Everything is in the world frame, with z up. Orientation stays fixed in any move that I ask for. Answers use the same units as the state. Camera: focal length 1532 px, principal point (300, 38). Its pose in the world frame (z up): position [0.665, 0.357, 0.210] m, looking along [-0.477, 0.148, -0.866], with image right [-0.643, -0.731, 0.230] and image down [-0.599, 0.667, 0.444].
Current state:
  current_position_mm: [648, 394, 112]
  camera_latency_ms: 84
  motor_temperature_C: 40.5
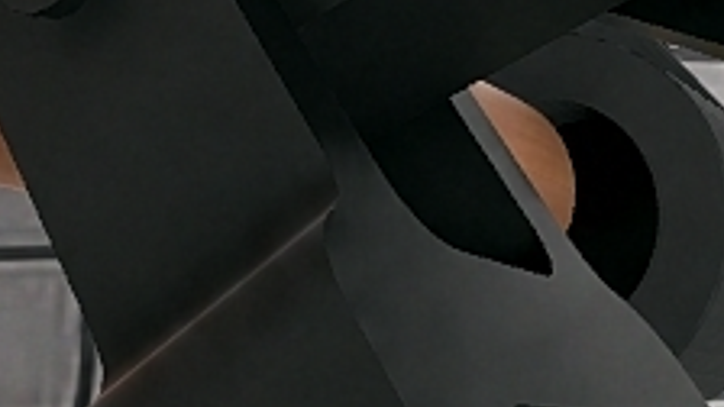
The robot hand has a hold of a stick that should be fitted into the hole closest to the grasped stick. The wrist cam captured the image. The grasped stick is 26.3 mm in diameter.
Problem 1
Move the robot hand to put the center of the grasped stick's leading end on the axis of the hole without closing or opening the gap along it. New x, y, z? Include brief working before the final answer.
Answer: Now at [648, 394, 112]
Move by [-3, -4, 6]
x: 648 - 3 = 645
y: 394 - 4 = 390
z: 112 + 6 = 118
Answer: [645, 390, 118]
